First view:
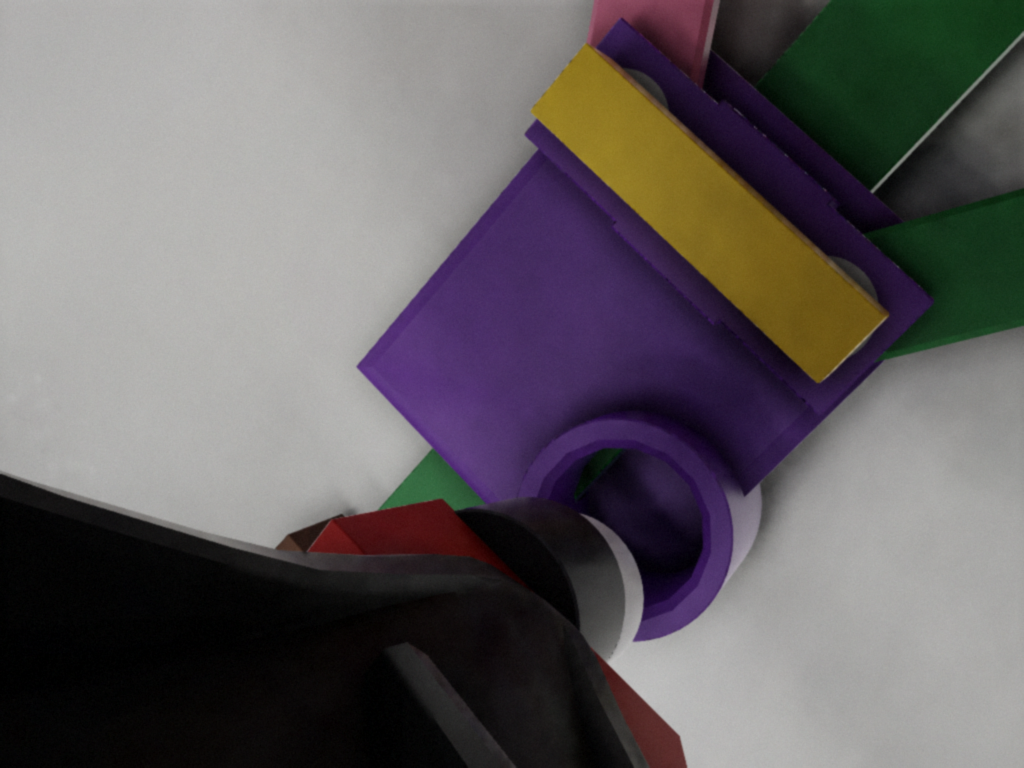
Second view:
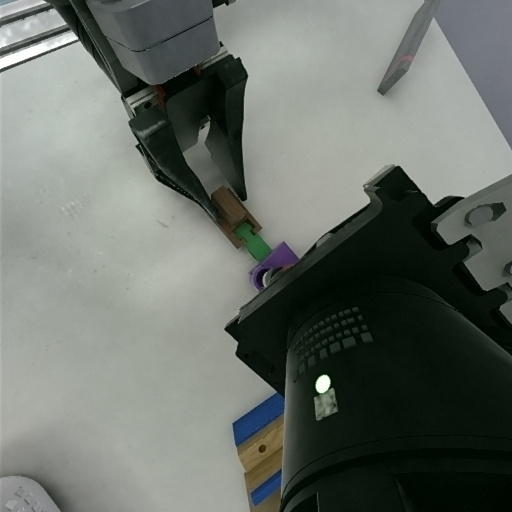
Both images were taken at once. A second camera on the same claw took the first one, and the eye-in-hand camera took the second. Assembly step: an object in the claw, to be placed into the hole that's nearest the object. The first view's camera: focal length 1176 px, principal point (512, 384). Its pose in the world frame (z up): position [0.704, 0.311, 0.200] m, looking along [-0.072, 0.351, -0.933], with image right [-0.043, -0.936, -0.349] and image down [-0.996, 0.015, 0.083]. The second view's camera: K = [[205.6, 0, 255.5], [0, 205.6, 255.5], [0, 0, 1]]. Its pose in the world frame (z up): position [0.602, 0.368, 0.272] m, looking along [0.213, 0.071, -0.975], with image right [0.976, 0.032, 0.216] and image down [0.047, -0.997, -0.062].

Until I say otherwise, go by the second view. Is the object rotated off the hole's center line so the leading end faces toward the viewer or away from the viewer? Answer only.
toward
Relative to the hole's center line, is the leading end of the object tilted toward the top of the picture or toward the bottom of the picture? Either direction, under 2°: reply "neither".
down
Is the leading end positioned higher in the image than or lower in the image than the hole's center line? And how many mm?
1 mm lower
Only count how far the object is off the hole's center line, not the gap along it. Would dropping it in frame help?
No
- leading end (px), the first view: (570, 590)
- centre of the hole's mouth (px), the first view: (619, 530)
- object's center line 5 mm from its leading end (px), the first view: (556, 596)
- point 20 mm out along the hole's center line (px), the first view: (580, 560)
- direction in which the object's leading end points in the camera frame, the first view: [0.40, 0.00, 0.92]
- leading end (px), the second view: (271, 280)
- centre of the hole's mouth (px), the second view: (267, 279)
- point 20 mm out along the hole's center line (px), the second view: (272, 279)
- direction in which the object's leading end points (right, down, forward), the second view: [-0.30, 0.11, 0.95]
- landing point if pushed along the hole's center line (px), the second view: (265, 279)
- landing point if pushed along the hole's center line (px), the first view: (622, 548)
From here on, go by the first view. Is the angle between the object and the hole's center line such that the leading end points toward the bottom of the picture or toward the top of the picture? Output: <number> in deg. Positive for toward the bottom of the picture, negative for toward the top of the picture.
+5
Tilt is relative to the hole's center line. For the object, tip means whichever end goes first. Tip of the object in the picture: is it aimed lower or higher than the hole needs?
lower
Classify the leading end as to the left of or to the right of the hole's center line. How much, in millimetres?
1 mm right
